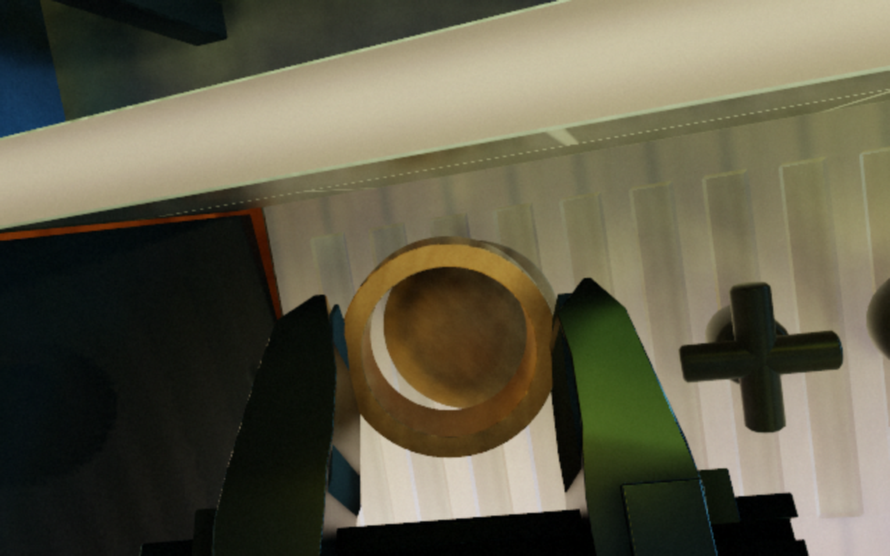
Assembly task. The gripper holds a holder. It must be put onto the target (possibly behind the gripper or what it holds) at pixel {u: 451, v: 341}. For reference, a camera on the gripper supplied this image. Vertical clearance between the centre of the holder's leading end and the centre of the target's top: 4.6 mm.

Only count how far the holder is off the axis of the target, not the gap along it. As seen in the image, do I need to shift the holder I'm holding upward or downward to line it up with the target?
downward
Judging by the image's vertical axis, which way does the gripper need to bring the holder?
Down
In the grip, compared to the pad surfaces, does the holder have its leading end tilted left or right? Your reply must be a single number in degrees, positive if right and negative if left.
0
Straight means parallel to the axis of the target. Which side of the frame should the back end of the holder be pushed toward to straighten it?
Left
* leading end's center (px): (448, 334)
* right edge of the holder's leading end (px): (547, 334)
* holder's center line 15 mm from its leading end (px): (449, 352)
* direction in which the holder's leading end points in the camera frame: [0.00, -0.14, 0.99]
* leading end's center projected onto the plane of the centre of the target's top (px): (453, 330)
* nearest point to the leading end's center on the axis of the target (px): (446, 346)
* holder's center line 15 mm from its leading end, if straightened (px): (430, 351)
